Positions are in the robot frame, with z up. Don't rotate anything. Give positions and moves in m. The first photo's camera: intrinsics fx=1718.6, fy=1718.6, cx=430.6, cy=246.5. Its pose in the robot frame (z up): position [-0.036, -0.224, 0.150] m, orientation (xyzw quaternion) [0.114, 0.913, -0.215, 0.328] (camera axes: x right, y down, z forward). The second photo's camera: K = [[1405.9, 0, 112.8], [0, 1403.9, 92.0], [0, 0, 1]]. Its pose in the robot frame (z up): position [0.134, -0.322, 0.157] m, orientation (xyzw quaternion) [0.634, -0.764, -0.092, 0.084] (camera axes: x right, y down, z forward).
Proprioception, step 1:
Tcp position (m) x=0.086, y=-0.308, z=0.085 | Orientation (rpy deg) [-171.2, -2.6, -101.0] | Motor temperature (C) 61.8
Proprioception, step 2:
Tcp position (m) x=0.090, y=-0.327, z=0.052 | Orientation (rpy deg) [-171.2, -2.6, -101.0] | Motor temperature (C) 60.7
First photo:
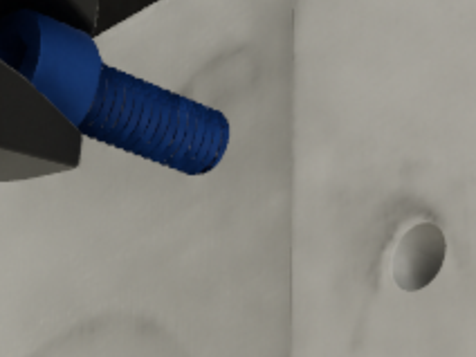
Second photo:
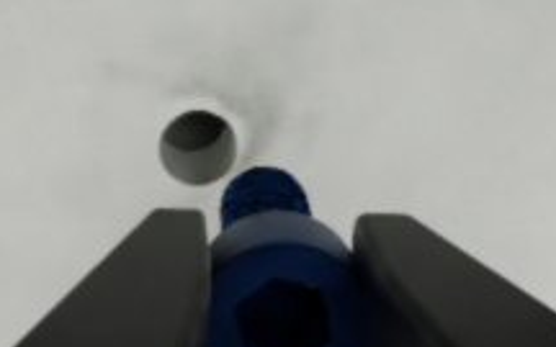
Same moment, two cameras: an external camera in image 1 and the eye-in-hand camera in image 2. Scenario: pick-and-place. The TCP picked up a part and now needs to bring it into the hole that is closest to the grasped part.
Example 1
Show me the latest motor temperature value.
60.7 C

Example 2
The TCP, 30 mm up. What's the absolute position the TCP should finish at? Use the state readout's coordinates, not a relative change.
x=0.090, y=-0.327, z=0.082

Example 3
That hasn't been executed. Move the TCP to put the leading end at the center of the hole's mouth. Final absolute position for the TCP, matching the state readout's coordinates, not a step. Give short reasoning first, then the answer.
Now at x=0.090, y=-0.327, z=0.052
Move by x=-0.003, y=0.004, z=-0.033
x: 0.090 - 0.003 = 0.087
y: -0.327 + 0.004 = -0.323
z: 0.052 - 0.033 = 0.019
Answer: x=0.087, y=-0.323, z=0.019
